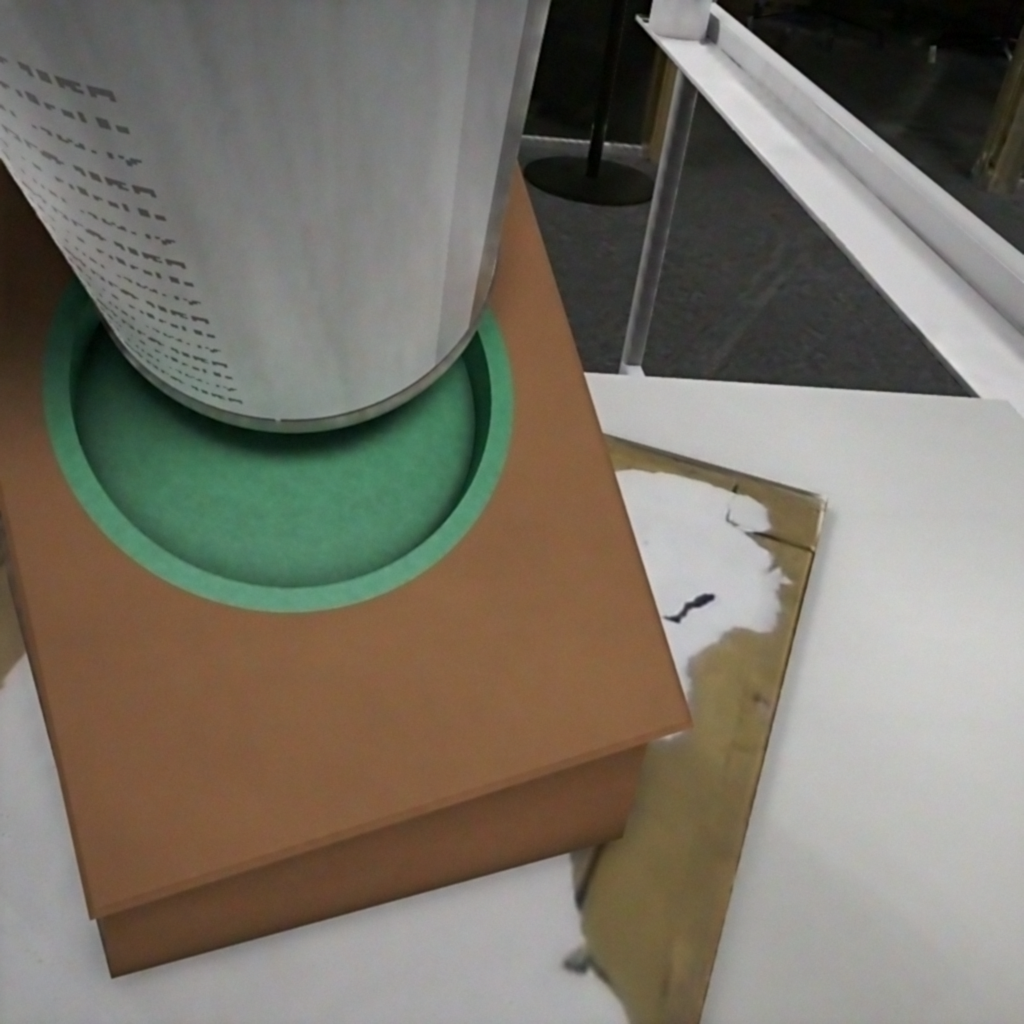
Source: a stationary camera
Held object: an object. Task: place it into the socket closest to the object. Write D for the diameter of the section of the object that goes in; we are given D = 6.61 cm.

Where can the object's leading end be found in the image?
[295, 235]

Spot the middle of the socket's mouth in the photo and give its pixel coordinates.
[290, 383]

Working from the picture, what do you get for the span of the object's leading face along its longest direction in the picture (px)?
416

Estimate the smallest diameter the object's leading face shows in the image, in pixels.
378

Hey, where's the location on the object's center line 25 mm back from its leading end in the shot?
[280, 154]

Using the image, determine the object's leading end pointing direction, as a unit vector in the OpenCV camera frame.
[-0.10, 0.21, 0.97]

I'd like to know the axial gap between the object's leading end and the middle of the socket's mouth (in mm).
8

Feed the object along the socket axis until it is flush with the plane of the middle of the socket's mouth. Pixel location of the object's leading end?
[291, 256]

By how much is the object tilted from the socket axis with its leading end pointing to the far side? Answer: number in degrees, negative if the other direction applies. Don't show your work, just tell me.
3

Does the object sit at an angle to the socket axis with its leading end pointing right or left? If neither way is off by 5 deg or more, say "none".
Right

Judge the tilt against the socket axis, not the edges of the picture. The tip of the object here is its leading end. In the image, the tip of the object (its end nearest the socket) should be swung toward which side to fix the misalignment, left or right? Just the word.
left

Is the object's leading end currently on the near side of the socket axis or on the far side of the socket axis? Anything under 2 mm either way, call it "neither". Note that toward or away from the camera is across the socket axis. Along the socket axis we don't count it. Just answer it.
Far side

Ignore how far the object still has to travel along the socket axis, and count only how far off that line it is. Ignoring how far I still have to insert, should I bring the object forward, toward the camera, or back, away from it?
I should bring it forward.
